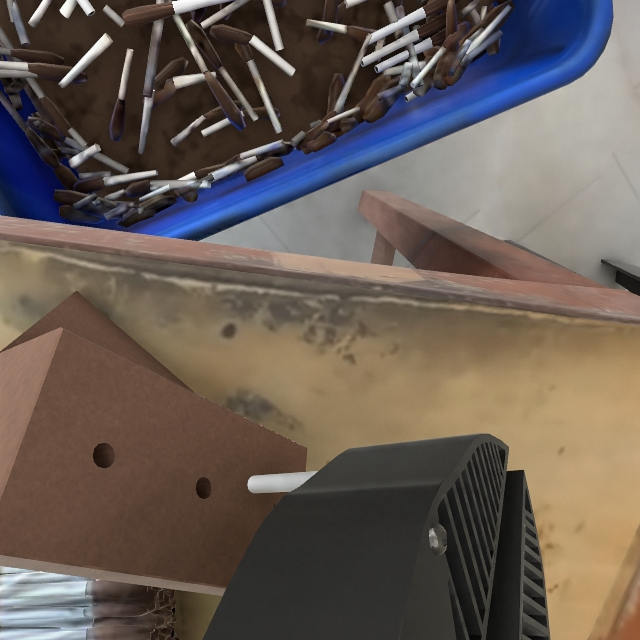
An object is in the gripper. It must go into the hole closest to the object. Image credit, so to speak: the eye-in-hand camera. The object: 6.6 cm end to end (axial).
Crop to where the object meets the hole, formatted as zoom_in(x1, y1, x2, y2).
zoom_in(160, 420, 320, 580)
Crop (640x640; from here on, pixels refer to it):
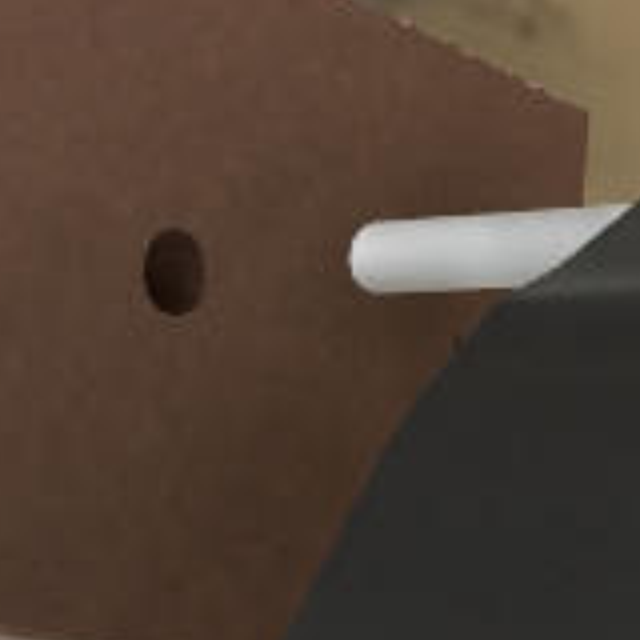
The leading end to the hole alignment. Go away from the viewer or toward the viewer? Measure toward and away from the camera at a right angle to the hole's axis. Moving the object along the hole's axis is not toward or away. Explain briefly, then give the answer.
Leading end at [372, 257], hole at [175, 272]
Gap along the axis ≈ 16.3 mm
Pushed straight in, it lands at [204, 276]
Its miss has a component of 28.8 px away from the viewer
Scale that way ≈ 10.2 px/mm
Offset = 28.8 / 10.2 = 2.8 mm
So: toward
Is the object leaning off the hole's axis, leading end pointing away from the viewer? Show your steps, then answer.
If it were straight, the object would be seen about 49° from end-on
It's seen about 46° from end-on
Its back end leans 49 - 46 = 3° toward the viewer, so its leading end points away from the viewer
So: yes
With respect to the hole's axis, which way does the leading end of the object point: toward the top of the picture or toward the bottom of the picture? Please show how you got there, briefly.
Leading end at [372, 257]
10 mm back along its center line: [481, 251]
If it were straight, that would be at [484, 245]
The difference has a component of 5.3 px toward the bottom of the picture
At about 15.68 px/mm, that's 5.3 / 15.68 = 0.3 mm
Its back end leans asin(0.3 / 10) = 2° that way, so its leading end points toward the top of the picture
So: up
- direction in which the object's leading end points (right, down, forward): [-0.80, 0.22, 0.56]
